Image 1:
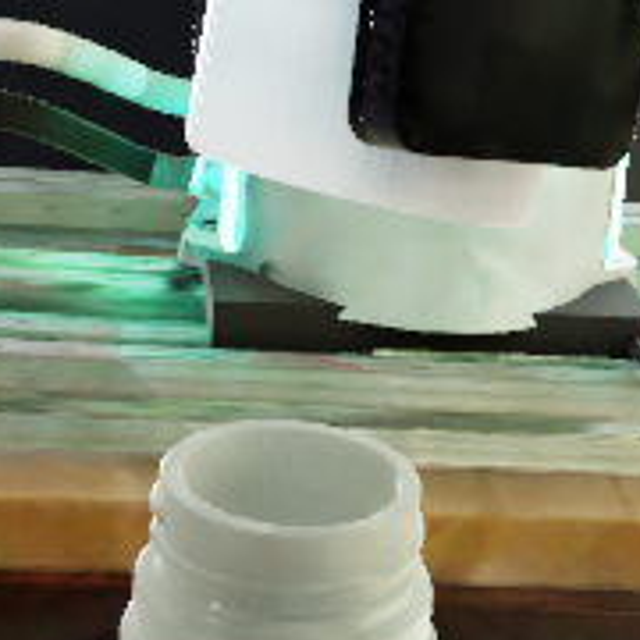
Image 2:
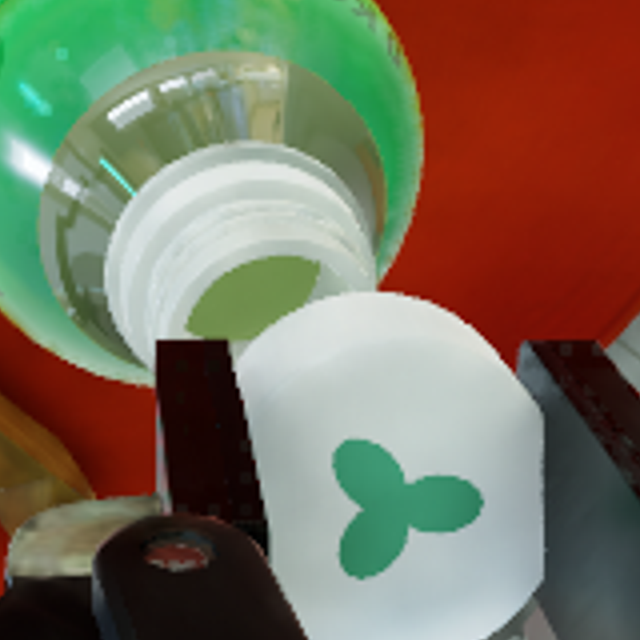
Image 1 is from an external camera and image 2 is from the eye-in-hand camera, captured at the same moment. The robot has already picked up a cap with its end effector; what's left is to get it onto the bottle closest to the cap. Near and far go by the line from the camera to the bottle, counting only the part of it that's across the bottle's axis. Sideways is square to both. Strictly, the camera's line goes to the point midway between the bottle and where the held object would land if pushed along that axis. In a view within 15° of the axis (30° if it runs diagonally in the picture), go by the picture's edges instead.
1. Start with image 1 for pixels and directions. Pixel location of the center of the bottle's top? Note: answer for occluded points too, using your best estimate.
(291, 473)
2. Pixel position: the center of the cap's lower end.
(358, 187)
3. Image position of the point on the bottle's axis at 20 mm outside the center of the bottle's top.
(304, 269)
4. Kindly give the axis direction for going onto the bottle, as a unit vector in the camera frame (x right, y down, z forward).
[-0.09, 0.83, 0.55]
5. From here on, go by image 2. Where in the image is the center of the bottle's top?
(275, 342)
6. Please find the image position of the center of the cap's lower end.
(365, 443)
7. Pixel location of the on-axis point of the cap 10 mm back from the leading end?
(384, 480)
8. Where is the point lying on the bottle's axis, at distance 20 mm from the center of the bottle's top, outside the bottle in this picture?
(320, 435)
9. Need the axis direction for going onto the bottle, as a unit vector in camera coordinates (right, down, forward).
[-0.13, -0.31, 0.94]
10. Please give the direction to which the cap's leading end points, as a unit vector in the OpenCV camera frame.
[-0.02, -0.11, 0.99]
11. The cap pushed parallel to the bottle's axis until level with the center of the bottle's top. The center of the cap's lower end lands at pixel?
(296, 313)
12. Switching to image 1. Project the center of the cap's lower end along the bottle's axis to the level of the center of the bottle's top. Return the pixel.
(333, 479)
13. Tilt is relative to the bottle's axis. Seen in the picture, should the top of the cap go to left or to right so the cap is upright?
left
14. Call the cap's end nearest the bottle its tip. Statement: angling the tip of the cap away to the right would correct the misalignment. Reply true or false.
true
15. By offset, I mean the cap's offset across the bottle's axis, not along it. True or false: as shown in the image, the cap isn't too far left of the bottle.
True
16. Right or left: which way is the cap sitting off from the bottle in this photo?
right
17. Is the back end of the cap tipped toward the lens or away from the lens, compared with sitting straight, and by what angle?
Away from the lens, 11°
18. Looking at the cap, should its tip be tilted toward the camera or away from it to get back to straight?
away
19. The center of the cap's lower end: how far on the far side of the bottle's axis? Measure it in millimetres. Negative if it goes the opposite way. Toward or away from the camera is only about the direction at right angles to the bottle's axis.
-0.5
